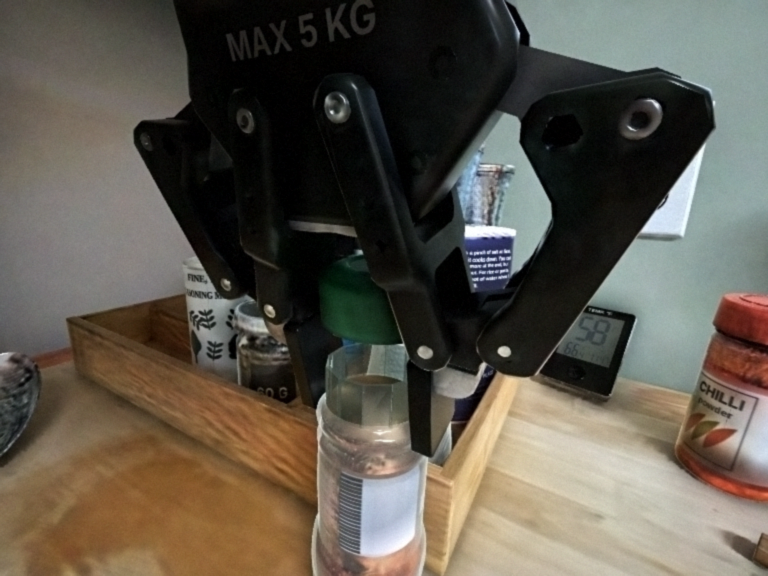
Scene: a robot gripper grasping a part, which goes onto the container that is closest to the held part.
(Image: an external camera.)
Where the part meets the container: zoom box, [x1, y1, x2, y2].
[300, 230, 510, 440]
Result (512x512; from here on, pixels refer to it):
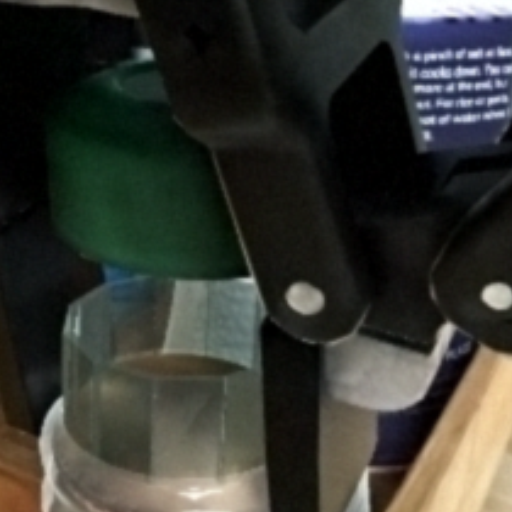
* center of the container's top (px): [186, 319]
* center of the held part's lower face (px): [195, 214]
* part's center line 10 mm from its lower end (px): [197, 146]
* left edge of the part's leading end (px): [53, 210]
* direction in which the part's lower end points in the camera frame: [-0.03, 0.94, 0.33]
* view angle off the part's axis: 66°
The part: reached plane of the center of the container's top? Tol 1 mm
no
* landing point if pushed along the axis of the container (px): [191, 312]
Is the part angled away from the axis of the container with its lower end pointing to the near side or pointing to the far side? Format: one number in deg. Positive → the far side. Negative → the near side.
5
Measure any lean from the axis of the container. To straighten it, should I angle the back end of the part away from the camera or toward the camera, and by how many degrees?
Away from the camera, 5 degrees
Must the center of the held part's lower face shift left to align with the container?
yes
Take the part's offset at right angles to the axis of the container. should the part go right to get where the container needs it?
no
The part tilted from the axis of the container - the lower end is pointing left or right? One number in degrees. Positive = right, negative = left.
1
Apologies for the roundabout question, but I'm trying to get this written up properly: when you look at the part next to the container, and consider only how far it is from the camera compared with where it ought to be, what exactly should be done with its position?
Move it closer to the camera
